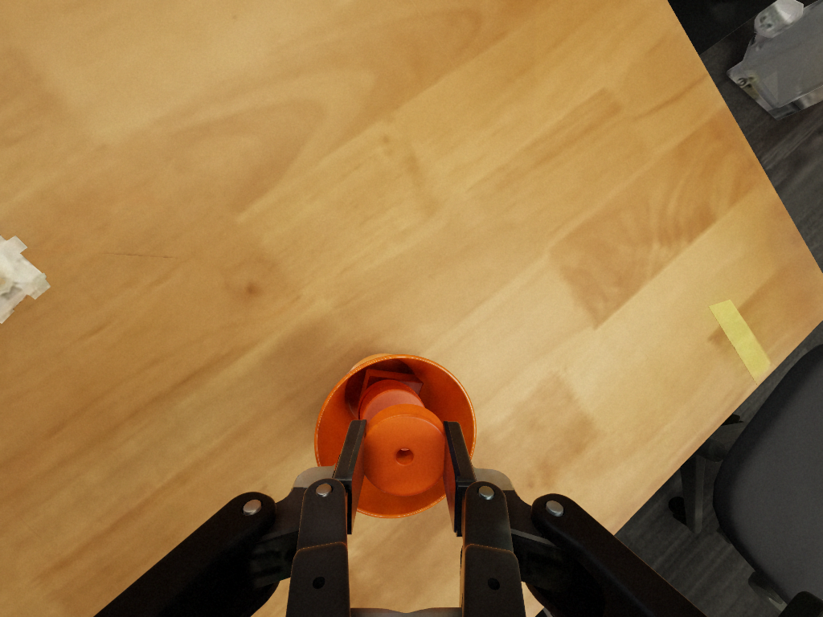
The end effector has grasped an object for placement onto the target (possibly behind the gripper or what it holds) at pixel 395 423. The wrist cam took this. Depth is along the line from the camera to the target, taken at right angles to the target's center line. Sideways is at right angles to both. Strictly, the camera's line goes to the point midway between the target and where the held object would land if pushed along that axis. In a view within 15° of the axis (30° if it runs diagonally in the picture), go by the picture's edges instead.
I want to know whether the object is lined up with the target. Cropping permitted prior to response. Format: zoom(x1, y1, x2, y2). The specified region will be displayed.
zoom(300, 340, 480, 520)
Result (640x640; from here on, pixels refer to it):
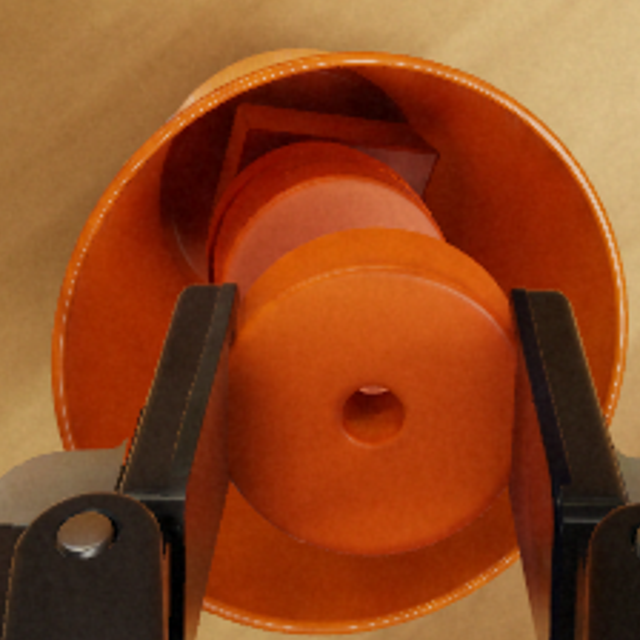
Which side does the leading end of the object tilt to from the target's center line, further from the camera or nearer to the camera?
nearer
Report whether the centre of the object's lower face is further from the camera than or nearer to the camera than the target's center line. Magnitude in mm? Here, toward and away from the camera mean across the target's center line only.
4 mm nearer
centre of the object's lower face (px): (373, 365)
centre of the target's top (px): (340, 296)
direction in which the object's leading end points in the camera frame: [-0.02, -0.18, 0.98]
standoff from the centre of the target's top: 34 mm
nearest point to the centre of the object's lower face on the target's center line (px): (378, 394)
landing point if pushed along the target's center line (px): (336, 273)
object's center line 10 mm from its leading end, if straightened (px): (388, 400)
